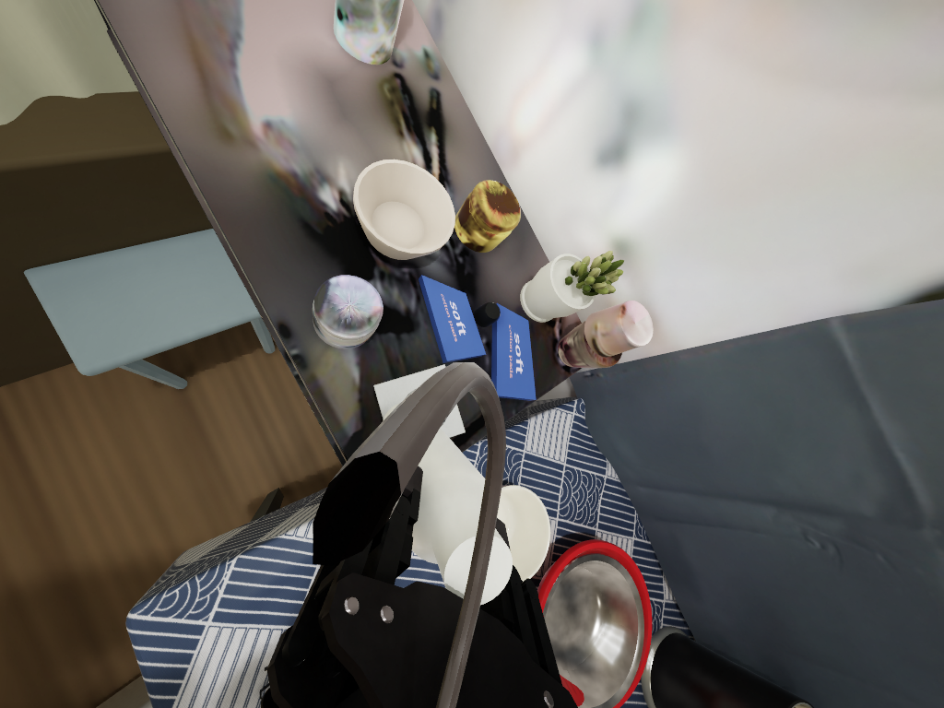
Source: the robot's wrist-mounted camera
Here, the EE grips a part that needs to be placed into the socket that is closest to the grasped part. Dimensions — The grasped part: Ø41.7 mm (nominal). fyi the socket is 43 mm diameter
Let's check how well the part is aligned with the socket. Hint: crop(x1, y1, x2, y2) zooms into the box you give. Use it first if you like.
crop(310, 350, 450, 490)
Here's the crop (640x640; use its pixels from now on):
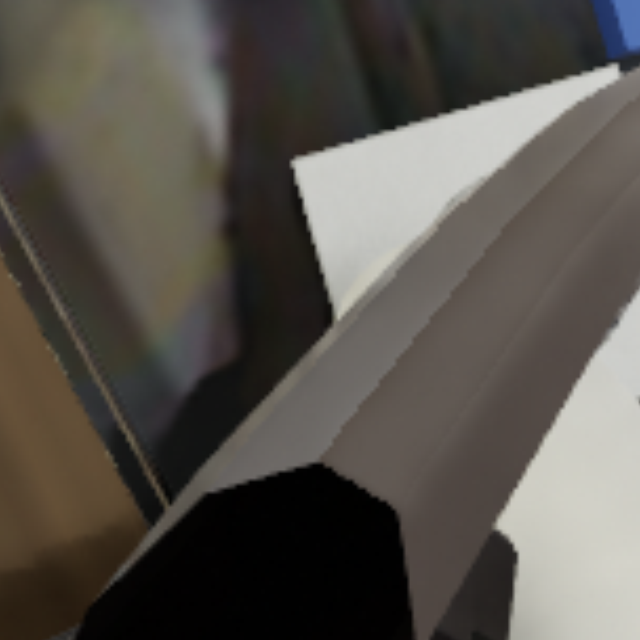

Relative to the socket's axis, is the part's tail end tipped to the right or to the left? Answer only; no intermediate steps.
right

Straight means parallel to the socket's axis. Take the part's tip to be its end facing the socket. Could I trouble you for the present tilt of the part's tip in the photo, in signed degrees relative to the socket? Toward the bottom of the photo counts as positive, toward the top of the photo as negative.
-10°

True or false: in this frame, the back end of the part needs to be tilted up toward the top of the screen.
True

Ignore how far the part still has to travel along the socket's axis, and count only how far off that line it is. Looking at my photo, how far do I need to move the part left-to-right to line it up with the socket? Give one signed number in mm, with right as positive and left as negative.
+16 mm

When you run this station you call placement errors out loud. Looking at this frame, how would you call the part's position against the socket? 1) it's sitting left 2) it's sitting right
1

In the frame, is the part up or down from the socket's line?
It's down from the line in the frame.

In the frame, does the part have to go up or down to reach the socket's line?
It has to go up in the frame.
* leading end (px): [441, 341]
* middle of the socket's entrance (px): [526, 273]
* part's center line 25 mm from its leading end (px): [457, 374]
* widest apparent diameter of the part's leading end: 221 px
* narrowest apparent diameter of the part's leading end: 205 px
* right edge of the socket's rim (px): [632, 273]
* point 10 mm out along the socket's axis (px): [525, 275]
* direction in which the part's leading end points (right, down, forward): [-0.30, -0.04, 0.95]

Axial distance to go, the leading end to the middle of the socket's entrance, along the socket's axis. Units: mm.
Hard to tell when looking along the axis: probably 0 to 13 mm. A side view would help.
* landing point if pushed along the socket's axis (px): [443, 338]
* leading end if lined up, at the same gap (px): [525, 274]
